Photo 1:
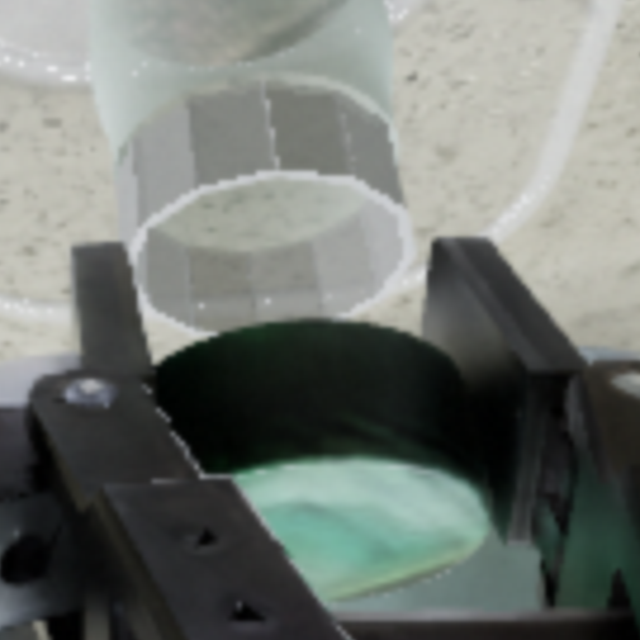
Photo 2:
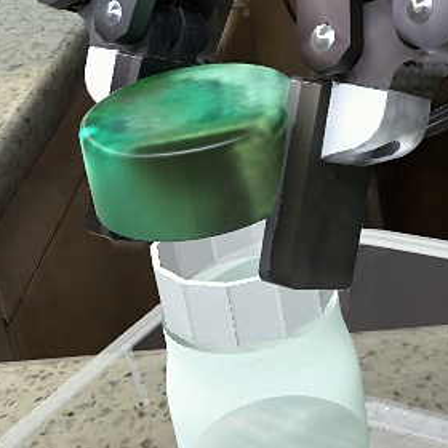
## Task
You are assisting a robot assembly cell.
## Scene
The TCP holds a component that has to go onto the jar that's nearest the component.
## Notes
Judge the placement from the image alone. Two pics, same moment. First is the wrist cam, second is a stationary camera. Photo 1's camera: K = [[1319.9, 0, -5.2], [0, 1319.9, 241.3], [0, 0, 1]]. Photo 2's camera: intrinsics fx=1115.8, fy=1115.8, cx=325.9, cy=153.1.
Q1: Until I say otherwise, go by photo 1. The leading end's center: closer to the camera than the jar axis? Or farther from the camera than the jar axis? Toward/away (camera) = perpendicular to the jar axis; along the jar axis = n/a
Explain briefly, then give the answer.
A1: Photo 1: leading end at (290, 409), jar at (267, 263)
Photo 2: leading end at (204, 187), jar at (237, 238)
Let g be the gap along the axis, d the offset away from photo 1's camera, and s the offset to the right in photo 1
s ≈ 0.1 mm
In photo 1 it looks 18.1 mm out along the axis: 0.82 g + 0.58 d = 18.1
In photo 2 it looks 10.8 mm out along the axis: 0.88 g - 0.4 d - 0.26 s = 10.8
Solving: g = 16.1 mm, d = 8.4 mm
=> farther
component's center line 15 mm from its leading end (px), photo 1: (307, 523)
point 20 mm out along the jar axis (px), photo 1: (288, 402)
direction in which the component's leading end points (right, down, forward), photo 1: [0.01, -0.80, 0.60]
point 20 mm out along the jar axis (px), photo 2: (221, 150)
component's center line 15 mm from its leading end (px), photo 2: (189, 115)
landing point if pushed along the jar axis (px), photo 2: (218, 260)
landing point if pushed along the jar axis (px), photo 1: (273, 300)
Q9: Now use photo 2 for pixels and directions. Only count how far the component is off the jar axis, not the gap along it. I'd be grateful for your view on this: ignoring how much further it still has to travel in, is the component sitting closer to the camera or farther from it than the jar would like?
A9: closer
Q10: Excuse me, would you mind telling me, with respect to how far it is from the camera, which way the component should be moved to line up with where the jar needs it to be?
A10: Farther from the camera
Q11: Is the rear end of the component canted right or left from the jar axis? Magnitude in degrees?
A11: 0°
